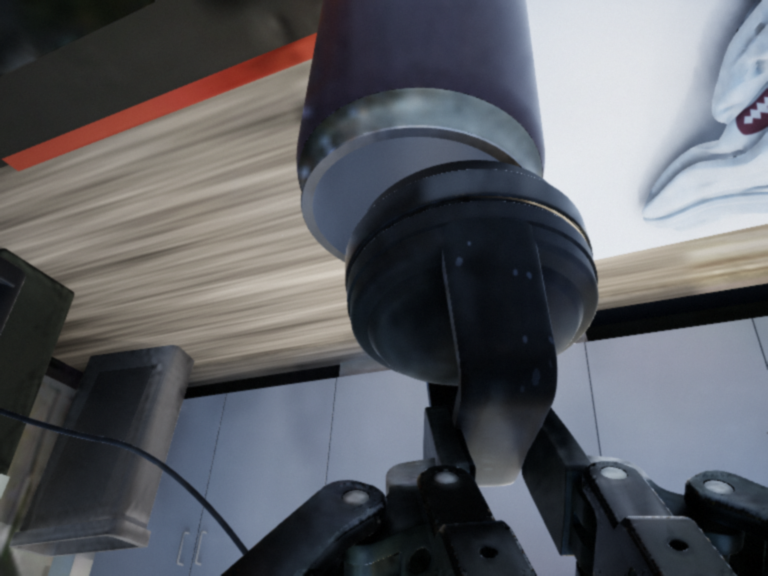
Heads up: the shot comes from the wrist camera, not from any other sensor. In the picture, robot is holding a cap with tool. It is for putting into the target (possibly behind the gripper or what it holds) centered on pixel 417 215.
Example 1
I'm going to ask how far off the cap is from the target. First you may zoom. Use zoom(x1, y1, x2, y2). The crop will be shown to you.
zoom(250, 50, 710, 510)
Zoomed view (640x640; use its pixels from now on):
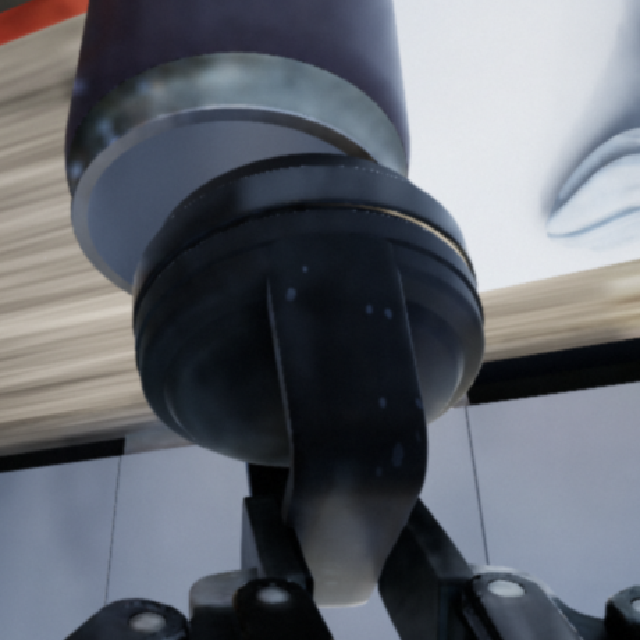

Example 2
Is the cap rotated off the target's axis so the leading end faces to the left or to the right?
Left

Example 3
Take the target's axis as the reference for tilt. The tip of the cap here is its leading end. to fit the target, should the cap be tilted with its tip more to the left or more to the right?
right

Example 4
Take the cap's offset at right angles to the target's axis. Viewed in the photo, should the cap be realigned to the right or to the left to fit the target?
Left

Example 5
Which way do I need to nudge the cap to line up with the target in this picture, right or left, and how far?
Left, 14.5 mm

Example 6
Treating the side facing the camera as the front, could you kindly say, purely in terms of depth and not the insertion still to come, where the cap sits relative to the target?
Behind it

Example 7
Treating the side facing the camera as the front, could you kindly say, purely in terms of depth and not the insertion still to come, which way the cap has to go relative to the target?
Toward the front

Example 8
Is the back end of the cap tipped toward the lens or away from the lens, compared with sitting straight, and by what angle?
Toward the lens, 5°

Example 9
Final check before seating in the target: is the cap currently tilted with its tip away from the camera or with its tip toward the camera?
It is tilted with its tip 5° away from the camera.
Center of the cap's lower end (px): (294, 266)
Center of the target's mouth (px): (233, 230)
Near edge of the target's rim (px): (228, 119)
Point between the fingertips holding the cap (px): (325, 539)
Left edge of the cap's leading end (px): (150, 276)
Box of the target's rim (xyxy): [87, 120, 383, 313]
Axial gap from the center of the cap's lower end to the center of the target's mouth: 5.7 mm
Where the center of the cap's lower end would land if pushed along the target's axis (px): (293, 247)
